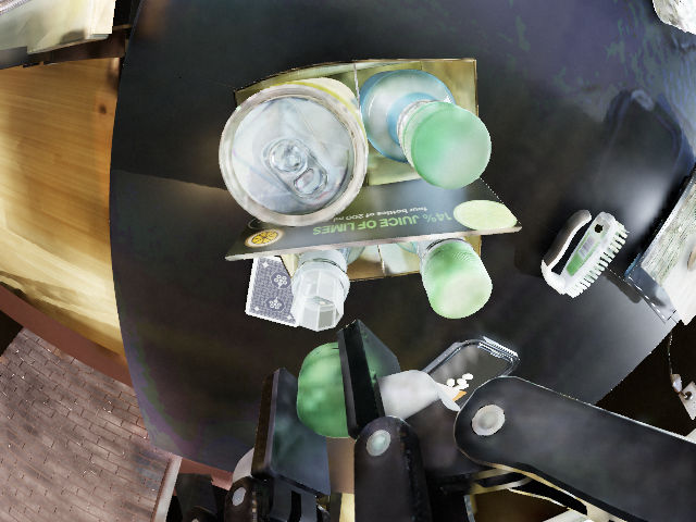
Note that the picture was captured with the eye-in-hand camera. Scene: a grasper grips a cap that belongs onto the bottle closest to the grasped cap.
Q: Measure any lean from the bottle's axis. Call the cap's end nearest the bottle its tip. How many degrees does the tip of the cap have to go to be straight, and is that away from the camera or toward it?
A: 14°, toward the camera
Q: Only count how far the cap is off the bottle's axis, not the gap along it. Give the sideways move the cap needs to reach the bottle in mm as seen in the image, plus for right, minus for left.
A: -9.7 mm
